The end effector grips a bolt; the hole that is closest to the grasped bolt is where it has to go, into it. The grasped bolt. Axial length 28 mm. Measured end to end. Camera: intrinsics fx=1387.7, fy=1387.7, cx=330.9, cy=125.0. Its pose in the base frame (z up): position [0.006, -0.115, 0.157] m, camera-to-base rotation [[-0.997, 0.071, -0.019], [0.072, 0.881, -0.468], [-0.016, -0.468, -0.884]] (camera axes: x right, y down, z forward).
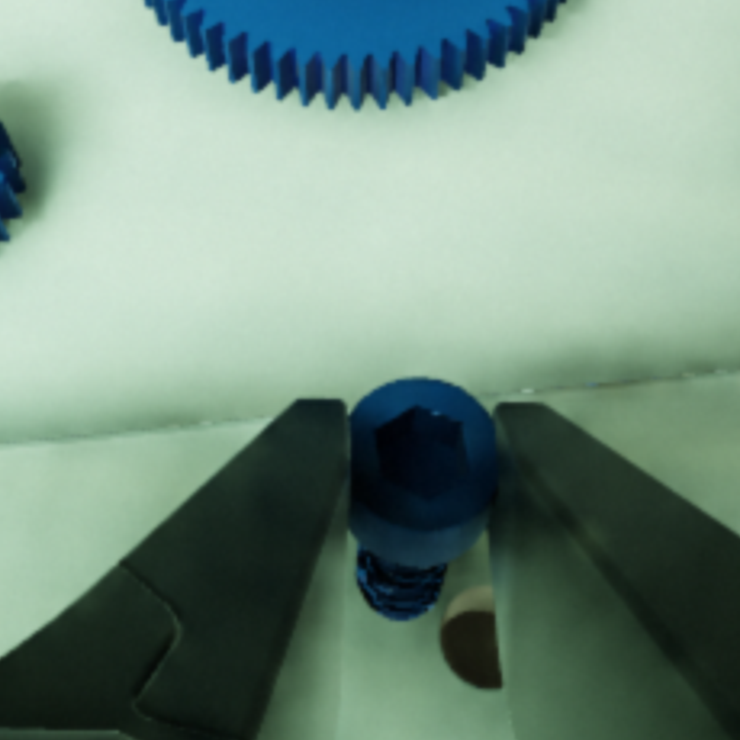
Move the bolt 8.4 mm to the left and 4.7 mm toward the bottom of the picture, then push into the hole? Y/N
No. That move goes the wrong way. Tilt the bolt's back end 2° to the left and 9° toward the bottom of the picture, pivoting on its leading end. Move the bolt 8.4 mm to the right and 4.7 mm toward the bottom of the picture. Then guide it straight in.
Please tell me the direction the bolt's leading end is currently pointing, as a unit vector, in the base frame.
[0.05, 0.15, -0.99]
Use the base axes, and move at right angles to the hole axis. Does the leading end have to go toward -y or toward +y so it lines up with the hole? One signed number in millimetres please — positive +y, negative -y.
+5.3
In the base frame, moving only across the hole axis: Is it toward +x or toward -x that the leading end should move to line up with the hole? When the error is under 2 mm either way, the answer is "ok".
-x
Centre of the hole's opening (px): (489, 636)
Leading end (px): (399, 576)
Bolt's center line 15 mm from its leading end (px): (410, 515)
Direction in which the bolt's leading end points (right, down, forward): [-0.02, 0.60, 0.80]
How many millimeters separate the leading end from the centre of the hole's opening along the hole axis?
Hard to tell when looking along the axis: probably 0 to 9 mm. A look from the side would settle it.
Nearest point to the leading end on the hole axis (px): (493, 629)
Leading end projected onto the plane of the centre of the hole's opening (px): (398, 584)
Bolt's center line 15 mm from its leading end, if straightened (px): (404, 543)
